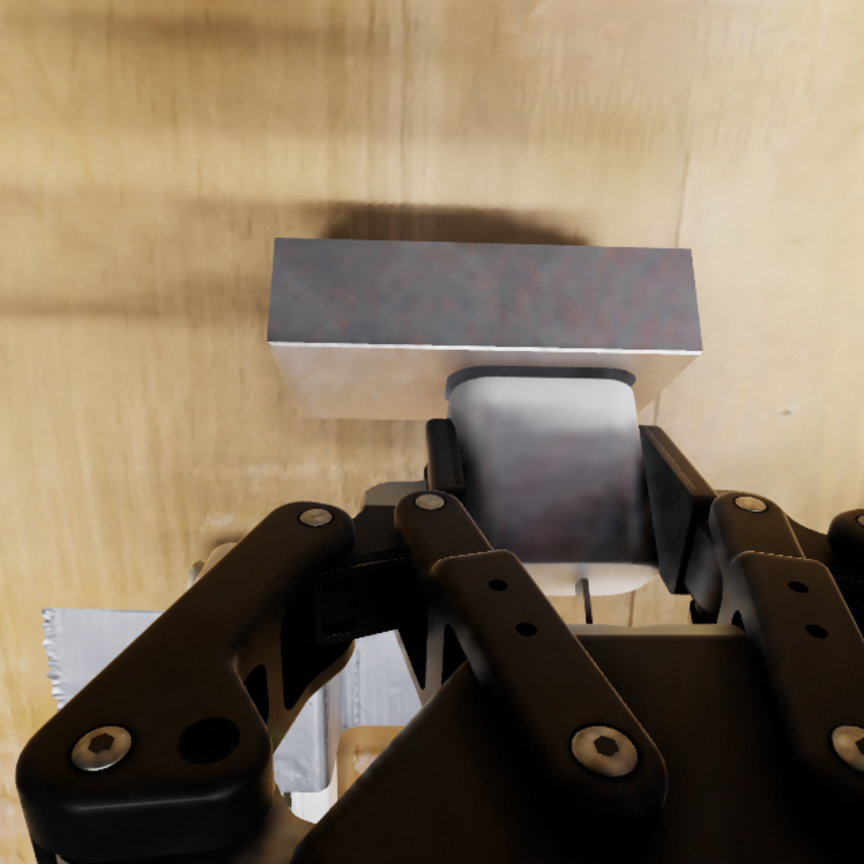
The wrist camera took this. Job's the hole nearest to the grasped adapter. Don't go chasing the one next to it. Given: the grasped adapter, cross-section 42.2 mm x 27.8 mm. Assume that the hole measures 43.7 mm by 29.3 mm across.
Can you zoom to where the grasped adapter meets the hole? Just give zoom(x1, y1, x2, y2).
zoom(280, 280, 670, 670)
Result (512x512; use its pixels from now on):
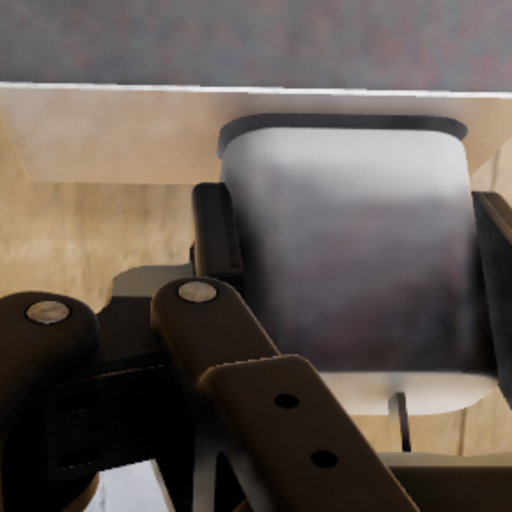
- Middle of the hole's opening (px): [337, 144]
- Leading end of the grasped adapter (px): [338, 166]
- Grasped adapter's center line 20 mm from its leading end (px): [346, 269]
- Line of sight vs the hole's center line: 70 deg
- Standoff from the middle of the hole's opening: 4.3 mm
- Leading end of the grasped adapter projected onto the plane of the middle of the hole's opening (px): [337, 143]
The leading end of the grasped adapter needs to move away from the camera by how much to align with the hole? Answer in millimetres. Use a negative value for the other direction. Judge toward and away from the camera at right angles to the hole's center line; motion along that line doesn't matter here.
0.4
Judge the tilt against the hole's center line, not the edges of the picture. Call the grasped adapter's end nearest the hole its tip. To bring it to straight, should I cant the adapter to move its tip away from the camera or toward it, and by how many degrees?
Tip toward the camera, 9°
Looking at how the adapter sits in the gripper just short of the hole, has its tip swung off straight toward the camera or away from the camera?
Its tip has swung 9° away from the camera.
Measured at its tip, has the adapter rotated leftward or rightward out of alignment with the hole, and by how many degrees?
Leftward, 2°
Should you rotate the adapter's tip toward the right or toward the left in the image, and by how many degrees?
Toward the right, 2°
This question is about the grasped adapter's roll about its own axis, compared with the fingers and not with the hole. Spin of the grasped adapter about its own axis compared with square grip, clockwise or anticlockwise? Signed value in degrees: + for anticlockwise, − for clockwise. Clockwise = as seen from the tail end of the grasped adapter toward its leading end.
0
